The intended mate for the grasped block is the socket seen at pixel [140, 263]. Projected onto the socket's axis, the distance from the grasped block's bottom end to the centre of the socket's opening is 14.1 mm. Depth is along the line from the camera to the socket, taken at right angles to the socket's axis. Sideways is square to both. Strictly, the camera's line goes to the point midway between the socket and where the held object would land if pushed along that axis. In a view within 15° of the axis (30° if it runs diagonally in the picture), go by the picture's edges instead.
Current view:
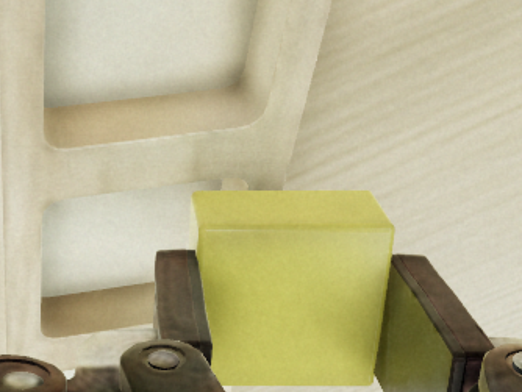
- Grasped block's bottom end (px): (274, 267)
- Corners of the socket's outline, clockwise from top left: (42, 202), (252, 175), (220, 313), (39, 341)
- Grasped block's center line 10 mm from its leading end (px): (283, 292)
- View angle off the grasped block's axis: 27.6°
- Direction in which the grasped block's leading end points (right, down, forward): [0.03, -0.44, 0.90]
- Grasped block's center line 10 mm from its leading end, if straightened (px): (294, 308)
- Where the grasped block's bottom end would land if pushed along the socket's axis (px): (248, 215)
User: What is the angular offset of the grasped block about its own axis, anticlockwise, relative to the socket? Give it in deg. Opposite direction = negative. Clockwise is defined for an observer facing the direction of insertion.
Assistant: 0.9
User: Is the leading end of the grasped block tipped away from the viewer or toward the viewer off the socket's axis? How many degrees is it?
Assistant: 25.2° away
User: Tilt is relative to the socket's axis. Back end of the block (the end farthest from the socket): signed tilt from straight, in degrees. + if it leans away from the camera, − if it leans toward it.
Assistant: -25.2°
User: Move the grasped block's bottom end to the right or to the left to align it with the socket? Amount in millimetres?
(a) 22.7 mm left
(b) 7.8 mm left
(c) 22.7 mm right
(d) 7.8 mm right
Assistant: a
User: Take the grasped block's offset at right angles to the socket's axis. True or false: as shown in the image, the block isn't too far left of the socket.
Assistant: True
